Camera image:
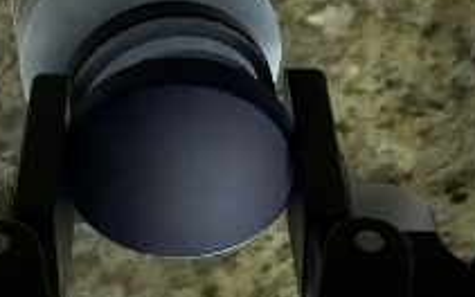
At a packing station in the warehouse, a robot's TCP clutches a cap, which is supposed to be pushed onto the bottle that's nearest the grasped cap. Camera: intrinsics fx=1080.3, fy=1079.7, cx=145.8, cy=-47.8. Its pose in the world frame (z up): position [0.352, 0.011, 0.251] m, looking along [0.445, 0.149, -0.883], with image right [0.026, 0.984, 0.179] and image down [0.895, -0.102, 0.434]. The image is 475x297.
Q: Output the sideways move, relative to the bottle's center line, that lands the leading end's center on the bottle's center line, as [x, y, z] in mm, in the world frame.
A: [-0.2, 0.6, 0.0]

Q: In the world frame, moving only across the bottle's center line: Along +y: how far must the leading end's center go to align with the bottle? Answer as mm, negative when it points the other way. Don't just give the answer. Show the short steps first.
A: Move right ≈ 0.6 mm, along [-0.26, 0.97, 0.00]
Move farther from the camera ≈ 0.0 mm, along [0.97, 0.26, 0.00]
y: 0.6 × 0.97 + 0.0 × 0.26 = 0.6 mm
=> 0.6

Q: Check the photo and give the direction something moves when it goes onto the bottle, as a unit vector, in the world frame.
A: [0.00, 0.00, -1.00]

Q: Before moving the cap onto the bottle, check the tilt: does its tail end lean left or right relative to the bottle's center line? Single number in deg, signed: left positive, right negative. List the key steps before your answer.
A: Leading end at (179,149)
10 mm back along its center line: (180,190)
If it were straight, that would be at (192,186)
The difference has a component of 12.7 px left
At about 6.28 px/mm, that's 12.7 / 6.28 = 2.0 mm
Its tail end leans asin(2.0 / 10) = 12° that way, so its leading end points right
=> 12
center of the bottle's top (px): (177,132)
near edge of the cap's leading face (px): (147,58)
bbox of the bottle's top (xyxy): [82, 48, 271, 210]
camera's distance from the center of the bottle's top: 18.8 cm
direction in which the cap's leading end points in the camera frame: [0.01, -0.50, 0.86]
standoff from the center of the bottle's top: 4.5 mm
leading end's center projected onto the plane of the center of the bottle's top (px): (174,133)
